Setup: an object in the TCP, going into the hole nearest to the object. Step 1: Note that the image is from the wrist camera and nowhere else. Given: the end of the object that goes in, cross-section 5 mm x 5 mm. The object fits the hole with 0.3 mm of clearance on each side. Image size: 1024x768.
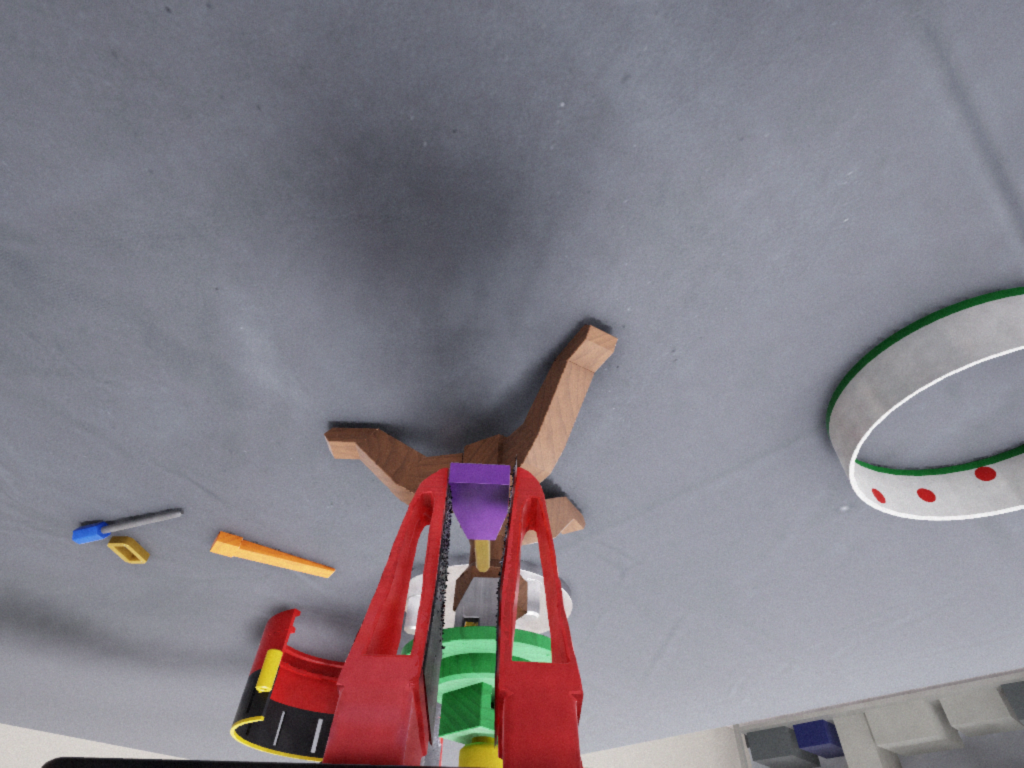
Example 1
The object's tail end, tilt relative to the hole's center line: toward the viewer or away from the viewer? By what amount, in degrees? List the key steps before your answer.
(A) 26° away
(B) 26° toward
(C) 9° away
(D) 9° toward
Leading end at [483, 566]
50 mm back along its center line: [481, 510]
If it were straight, that would be at [477, 487]
The difference has a component of 21.8 px toward the viewer
At about 2.82 px/mm, that's 21.8 / 2.82 = 7.7 mm
Its tail end leans asin(7.7 / 50) = 9° that way, so its leading end points away from the viewer
=> D
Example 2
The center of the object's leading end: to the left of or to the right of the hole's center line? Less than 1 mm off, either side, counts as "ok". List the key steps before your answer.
Leading end at [483, 566], hole at [470, 624]
Gap along the axis ≈ 29.8 mm
Pushed straight in, it lands at [485, 601]
Its miss has a component of 17.1 px to the right
Scale that way ≈ 2.51 px/mm
Offset = 17.1 / 2.51 = 6.8 mm
=> Right
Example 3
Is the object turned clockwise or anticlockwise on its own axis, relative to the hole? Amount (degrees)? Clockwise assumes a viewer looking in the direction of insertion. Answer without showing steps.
0°
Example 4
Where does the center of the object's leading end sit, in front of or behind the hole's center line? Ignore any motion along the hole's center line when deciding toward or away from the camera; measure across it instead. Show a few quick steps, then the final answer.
Leading end at [483, 566], hole at [470, 624]
Gap along the axis ≈ 29.8 mm
Pushed straight in, it lands at [485, 601]
Its miss has a component of 21.5 px away from the viewer
Scale that way ≈ 2.47 px/mm
Offset = 21.5 / 2.47 = 8.7 mm
=> Behind
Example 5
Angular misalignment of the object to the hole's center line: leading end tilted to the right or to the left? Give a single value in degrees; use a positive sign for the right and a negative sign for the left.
0
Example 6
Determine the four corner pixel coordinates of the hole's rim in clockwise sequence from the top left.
[463, 617], [478, 617], [477, 632], [462, 632]
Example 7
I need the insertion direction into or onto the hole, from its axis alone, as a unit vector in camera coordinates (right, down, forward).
[0.00, 0.71, 0.71]
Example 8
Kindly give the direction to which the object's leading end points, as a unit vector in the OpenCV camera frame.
[-0.03, 0.59, 0.81]
